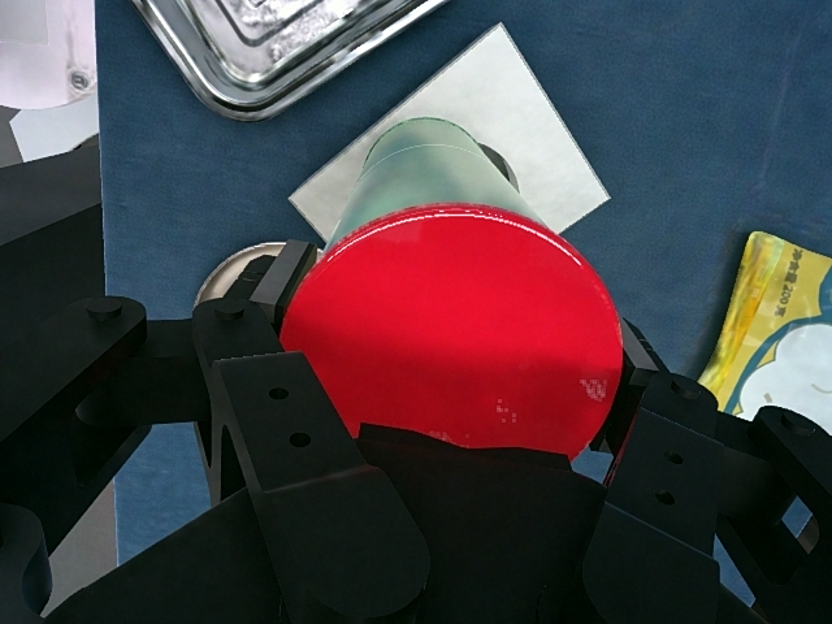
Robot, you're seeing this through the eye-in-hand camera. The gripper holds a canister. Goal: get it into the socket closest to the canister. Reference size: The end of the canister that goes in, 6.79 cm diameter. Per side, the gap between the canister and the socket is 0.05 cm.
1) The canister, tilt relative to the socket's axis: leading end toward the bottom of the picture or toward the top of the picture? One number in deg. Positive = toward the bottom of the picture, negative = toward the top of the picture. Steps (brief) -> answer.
Leading end at (425, 184)
50 mm back along its center line: (428, 205)
If it were straight, that would be at (428, 205)
The difference has a component of 0.1 px toward the bottom of the picture
At about 2.22 px/mm, that's 0.1 / 2.22 = 0.0 mm
Its tail end leans asin(0.0 / 50) = 0° that way
=> 0

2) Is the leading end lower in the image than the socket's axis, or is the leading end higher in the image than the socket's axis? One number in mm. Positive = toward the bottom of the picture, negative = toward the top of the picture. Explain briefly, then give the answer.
Leading end at (425, 184), socket at (459, 203)
Gap along the axis ≈ 15.8 mm
Pushed straight in, it lands at (424, 178)
Its miss has a component of 24.5 px toward the top of the picture
Scale that way ≈ 1.78 px/mm
Offset = 24.5 / 1.78 = 13.8 mm
=> -13.8
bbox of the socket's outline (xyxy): [398, 140, 519, 260]
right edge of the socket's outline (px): (519, 203)
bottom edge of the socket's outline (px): (457, 261)
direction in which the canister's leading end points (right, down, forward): [-0.01, -0.41, 0.91]
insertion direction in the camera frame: [-0.01, -0.41, 0.91]
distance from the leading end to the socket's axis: 23.9 mm
